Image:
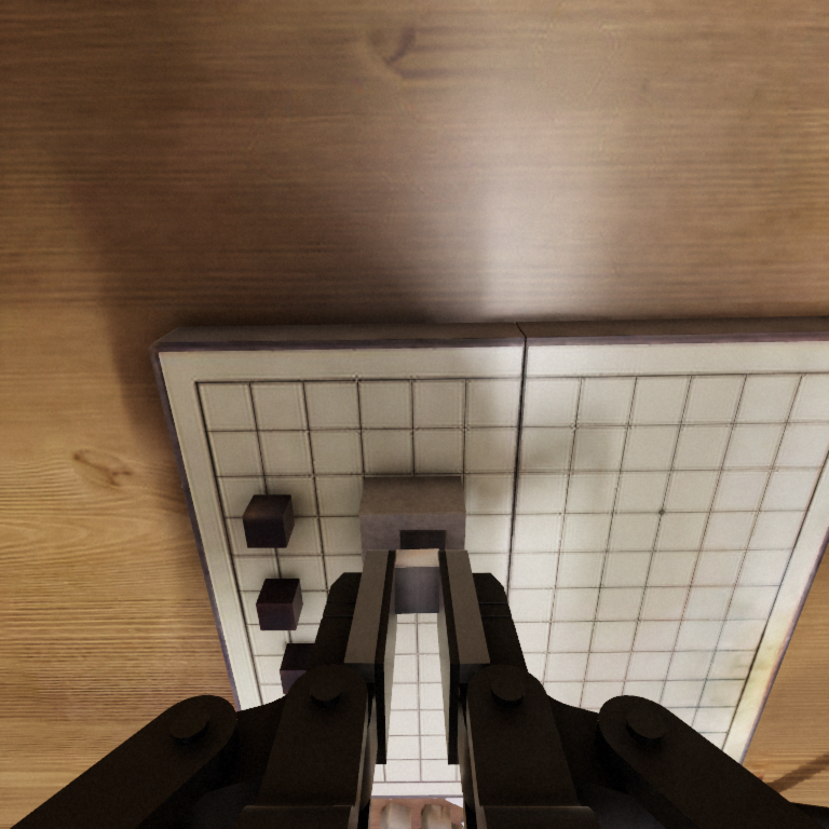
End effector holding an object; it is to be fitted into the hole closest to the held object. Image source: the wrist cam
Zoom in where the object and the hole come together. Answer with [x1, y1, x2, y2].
[340, 510, 460, 630]
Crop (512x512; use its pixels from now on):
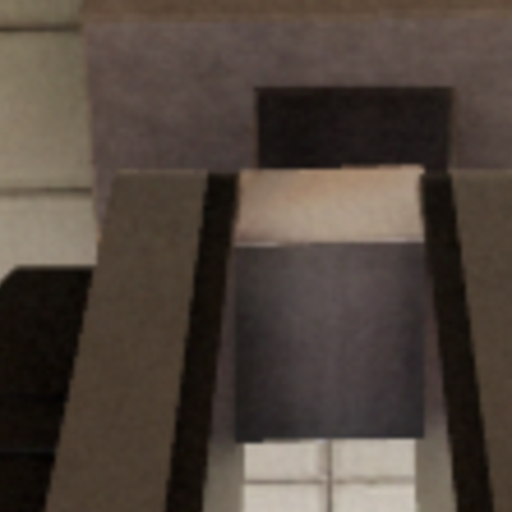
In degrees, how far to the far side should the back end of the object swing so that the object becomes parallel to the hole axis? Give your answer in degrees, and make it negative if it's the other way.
18.3
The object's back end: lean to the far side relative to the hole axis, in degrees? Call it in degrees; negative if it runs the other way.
-18.3
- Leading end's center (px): (328, 260)
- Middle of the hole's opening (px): (354, 168)
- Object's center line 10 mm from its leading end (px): (328, 337)
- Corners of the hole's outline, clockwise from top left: (249, 88), (456, 85), (454, 245), (255, 247)
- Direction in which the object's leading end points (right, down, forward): [0.01, -0.11, 0.99]
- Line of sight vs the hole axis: 39.1°
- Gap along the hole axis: 7.7 mm
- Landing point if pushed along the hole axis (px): (328, 172)
